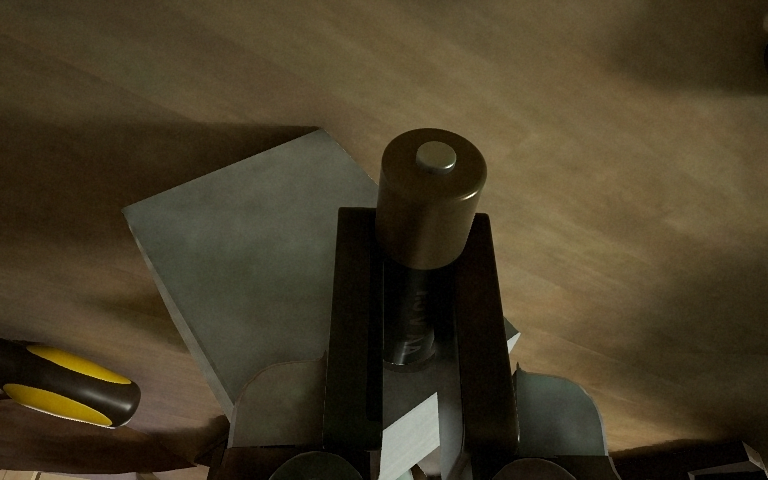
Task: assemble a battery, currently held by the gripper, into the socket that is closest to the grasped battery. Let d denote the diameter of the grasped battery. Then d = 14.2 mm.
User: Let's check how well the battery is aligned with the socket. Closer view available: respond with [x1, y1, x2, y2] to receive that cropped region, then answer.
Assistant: [260, 160, 580, 480]
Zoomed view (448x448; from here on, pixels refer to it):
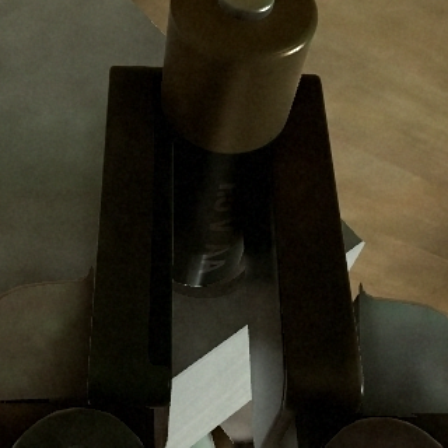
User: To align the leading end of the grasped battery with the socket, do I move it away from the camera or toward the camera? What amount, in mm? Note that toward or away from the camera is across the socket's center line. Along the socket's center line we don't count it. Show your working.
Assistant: Leading end at x=193, y=244, socket at x=201, y=237
Gap along the axis ≈ 0.7 mm
Pushed straight in, it lands at x=193, y=247
Its miss has a component of 11.1 px toward the camera
Scale that way ≈ 5.99 px/mm
Offset = 11.1 / 5.99 = 1.9 mm
Answer: Away, 1.9 mm
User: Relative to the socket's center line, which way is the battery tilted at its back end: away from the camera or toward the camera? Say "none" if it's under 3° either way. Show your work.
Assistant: If it were straight, the battery would be seen about 29° from end-on
It's seen about 28° from end-on
Its back end leans 29 - 28 = 1° toward the camera, so its leading end points away from the camera
Answer: none
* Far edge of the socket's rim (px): x=210, y=193
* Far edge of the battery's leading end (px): x=202, y=203
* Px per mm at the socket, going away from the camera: 5.9
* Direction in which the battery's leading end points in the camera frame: [-0.08, 0.61, 0.79]
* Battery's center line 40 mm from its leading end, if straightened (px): x=232, y=61
